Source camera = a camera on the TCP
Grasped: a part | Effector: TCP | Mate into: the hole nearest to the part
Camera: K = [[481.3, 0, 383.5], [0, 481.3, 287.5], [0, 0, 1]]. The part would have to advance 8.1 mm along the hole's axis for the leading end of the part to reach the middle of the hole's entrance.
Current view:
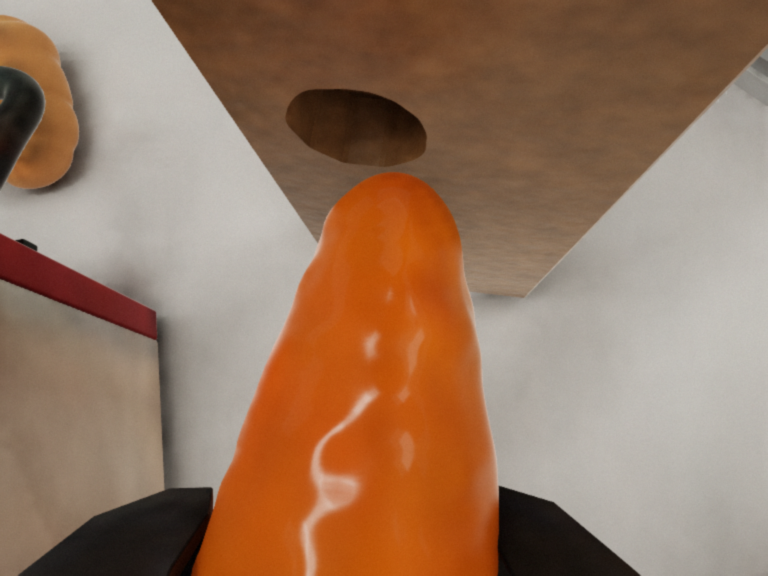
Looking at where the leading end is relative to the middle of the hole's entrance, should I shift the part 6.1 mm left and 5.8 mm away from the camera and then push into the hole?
Yes. It's already straight, so go ahead.
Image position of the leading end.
[400, 177]
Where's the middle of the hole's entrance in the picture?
[357, 132]
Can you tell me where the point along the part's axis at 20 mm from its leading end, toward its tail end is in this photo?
[379, 345]
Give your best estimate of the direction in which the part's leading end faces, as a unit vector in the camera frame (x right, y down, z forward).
[0.12, -0.97, 0.19]
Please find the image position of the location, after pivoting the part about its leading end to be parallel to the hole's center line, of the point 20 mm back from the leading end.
[376, 345]
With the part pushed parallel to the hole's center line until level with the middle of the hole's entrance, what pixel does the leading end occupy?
[408, 116]
